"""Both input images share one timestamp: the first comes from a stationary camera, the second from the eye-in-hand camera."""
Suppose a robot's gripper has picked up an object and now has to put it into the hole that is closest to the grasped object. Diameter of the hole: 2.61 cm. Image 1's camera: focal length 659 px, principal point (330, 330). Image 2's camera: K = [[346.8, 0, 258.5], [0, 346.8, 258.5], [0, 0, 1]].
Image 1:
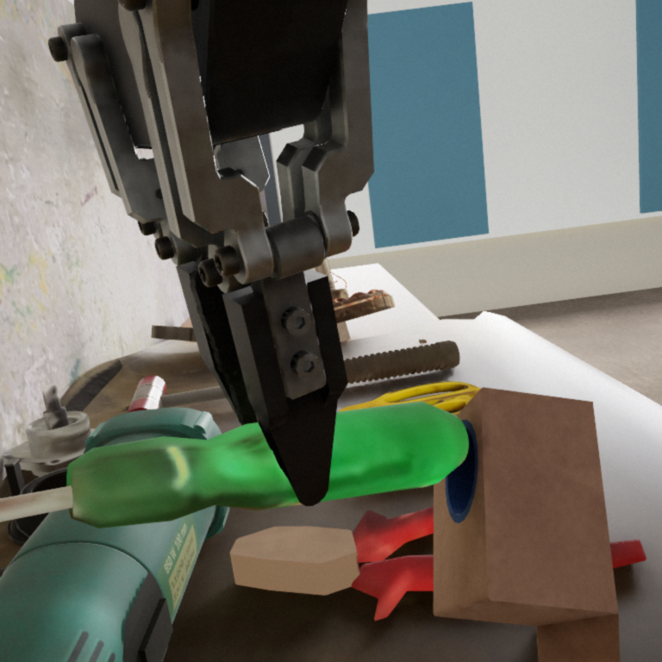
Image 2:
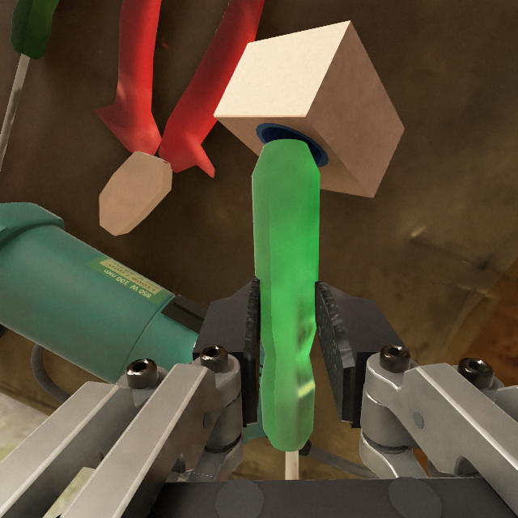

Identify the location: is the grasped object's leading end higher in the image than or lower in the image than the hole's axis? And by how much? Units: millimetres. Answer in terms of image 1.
Higher, 9.0 mm

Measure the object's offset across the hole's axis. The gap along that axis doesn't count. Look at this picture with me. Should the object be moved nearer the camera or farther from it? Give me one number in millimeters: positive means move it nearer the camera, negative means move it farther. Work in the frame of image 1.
-2.1 mm

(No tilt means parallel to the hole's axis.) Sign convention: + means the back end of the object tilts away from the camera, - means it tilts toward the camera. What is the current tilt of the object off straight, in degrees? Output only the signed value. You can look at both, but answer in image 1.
-22

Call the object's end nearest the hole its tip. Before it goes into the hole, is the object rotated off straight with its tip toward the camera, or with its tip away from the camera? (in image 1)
It's rotated with its tip away from the camera.

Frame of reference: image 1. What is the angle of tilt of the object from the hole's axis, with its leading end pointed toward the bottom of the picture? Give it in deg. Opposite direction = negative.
-13

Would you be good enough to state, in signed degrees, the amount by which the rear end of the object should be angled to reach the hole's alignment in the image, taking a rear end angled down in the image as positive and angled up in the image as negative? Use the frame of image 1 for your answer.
-13°
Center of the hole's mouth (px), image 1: (460, 470)
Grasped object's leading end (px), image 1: (451, 439)
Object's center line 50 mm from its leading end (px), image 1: (304, 460)
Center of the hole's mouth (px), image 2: (291, 146)
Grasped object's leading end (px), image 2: (285, 146)
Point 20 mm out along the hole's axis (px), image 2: (270, 192)
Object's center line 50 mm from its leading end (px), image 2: (286, 282)
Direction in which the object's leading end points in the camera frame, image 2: [-0.01, -1.00, 0.00]
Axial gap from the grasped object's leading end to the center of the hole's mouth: 4.3 mm
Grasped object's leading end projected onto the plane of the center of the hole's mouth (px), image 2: (290, 135)
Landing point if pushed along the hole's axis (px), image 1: (465, 440)
